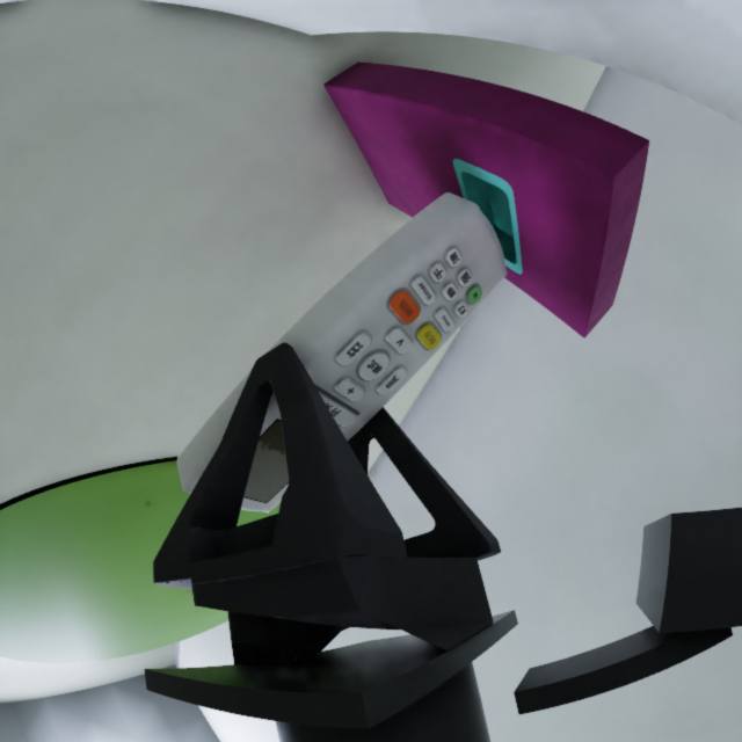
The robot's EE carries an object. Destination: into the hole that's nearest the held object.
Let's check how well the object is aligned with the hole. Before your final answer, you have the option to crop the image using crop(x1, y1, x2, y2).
crop(150, 80, 560, 490)
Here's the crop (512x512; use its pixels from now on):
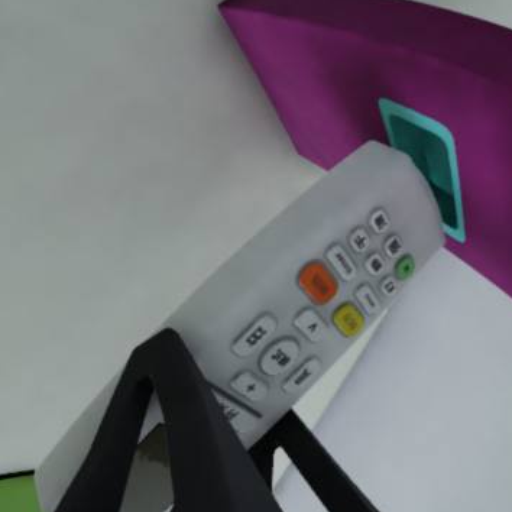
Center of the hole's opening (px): (426, 174)
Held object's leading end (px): (416, 187)
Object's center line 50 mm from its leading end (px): (300, 299)
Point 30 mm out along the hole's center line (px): (358, 236)
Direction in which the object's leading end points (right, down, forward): [0.71, -0.70, -0.10]
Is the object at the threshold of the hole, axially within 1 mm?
No
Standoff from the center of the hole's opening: 5.0 mm
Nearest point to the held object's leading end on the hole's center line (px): (415, 184)
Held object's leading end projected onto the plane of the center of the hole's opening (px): (426, 177)
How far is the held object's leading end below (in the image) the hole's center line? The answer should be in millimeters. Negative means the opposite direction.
+0.7
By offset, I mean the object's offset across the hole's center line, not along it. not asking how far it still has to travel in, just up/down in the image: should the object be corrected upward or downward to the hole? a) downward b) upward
b
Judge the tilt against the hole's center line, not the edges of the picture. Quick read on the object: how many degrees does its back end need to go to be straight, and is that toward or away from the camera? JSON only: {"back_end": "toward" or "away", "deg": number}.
{"back_end": "toward", "deg": 4}
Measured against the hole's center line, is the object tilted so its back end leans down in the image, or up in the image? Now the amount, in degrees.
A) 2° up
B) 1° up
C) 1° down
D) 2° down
D
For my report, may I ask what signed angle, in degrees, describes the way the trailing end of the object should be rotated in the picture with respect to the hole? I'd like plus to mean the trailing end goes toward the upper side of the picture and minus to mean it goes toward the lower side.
+2°
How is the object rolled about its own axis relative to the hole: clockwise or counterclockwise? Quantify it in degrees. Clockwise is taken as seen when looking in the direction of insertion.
Counterclockwise, 9°
